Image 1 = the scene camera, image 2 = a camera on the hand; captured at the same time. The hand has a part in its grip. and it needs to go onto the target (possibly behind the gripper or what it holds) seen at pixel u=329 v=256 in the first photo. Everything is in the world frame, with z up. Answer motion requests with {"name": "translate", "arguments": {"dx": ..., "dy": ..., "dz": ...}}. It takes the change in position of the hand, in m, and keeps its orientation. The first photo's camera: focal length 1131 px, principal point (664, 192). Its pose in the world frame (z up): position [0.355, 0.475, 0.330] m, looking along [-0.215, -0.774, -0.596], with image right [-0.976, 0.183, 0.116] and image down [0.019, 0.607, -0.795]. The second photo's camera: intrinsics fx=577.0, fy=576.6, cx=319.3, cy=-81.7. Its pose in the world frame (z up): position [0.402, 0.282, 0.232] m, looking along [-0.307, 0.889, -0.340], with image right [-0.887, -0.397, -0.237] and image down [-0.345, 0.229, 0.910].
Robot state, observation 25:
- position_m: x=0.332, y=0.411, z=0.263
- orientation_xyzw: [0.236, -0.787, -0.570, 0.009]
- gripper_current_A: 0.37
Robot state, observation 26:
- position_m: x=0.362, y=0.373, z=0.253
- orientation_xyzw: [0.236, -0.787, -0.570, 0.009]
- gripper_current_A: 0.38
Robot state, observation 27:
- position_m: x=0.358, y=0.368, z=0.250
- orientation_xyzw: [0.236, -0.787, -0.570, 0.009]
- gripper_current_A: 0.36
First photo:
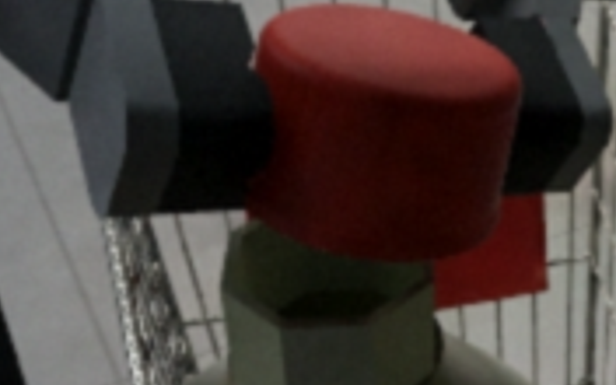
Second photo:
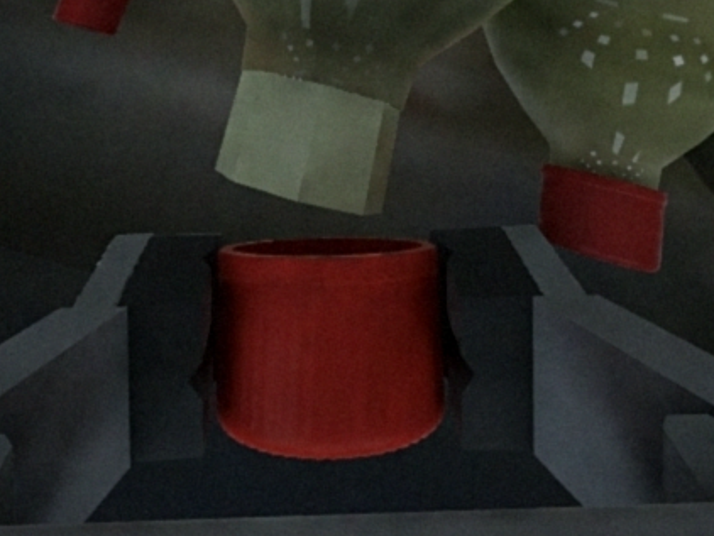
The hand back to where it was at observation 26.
{"name": "translate", "arguments": {"dx": 0.004, "dy": 0.005, "dz": 0.003}}
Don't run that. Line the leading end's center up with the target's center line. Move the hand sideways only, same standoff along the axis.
{"name": "translate", "arguments": {"dx": 0.005, "dy": 0.004, "dz": 0.000}}
